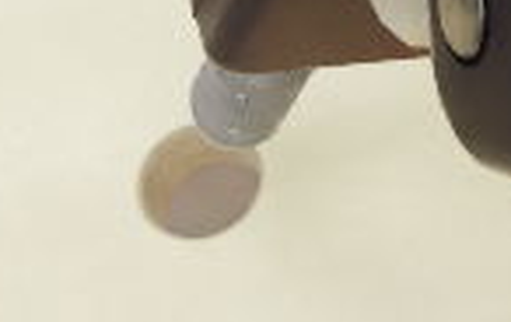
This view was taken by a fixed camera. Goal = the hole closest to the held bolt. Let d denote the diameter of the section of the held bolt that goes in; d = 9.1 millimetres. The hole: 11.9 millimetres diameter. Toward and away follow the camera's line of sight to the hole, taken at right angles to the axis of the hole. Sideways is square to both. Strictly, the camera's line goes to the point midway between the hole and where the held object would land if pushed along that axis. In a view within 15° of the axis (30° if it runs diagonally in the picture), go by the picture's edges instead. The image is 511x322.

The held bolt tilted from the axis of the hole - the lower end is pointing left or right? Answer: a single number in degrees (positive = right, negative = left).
-22
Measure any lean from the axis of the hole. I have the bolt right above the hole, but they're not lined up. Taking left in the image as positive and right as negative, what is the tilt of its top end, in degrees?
-22°
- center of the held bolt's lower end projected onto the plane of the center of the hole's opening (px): (250, 164)
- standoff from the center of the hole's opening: 9.0 mm
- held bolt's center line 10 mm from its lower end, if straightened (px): (196, 73)
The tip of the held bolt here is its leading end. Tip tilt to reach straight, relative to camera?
18° toward the camera.
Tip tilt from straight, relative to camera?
18° away from the camera.
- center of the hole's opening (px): (198, 180)
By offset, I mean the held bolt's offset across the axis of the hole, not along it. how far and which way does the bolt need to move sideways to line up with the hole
5.2 mm left
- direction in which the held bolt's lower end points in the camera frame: [-0.08, 0.48, 0.87]
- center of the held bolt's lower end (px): (225, 122)
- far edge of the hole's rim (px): (171, 135)
